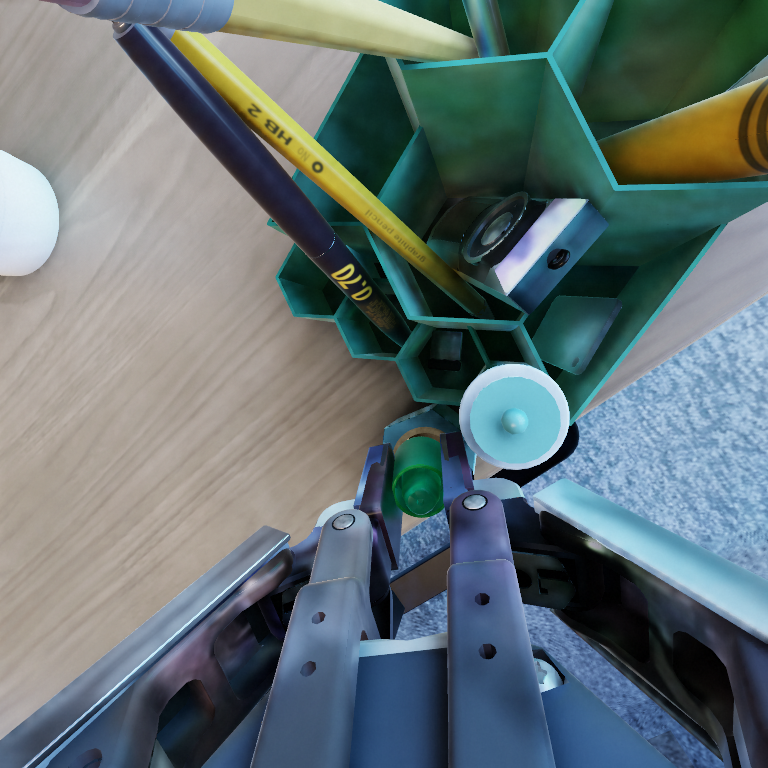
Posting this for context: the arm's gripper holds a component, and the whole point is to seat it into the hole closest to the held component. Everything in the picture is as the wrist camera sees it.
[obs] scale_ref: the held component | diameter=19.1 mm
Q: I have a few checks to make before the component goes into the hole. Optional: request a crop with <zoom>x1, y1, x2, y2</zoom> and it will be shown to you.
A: <zoom>350, 400, 510, 560</zoom>
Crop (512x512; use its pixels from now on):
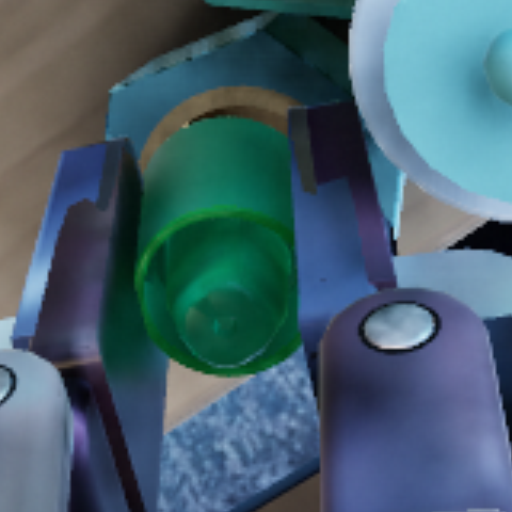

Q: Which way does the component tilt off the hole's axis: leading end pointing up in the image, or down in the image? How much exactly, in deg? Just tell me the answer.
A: Up, 10 degrees

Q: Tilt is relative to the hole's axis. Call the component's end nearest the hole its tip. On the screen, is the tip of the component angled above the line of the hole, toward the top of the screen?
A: Yes

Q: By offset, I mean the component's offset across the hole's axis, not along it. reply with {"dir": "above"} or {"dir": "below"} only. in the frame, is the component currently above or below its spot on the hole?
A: {"dir": "above"}

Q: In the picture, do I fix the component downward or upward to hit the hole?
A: Fix it downward in the picture.

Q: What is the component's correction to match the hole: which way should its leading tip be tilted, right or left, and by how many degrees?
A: Right, 9 degrees

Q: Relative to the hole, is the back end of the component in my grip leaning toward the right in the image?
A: Yes
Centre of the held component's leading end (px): (229, 199)
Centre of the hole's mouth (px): (244, 197)
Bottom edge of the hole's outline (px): (243, 288)
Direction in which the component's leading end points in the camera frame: [0.09, -0.25, 0.96]
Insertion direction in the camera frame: [0.25, -0.07, 0.97]
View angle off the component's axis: 24 degrees
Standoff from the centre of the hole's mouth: 11 mm
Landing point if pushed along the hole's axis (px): (245, 175)
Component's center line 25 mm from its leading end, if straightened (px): (183, 268)
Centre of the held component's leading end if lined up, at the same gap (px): (227, 223)
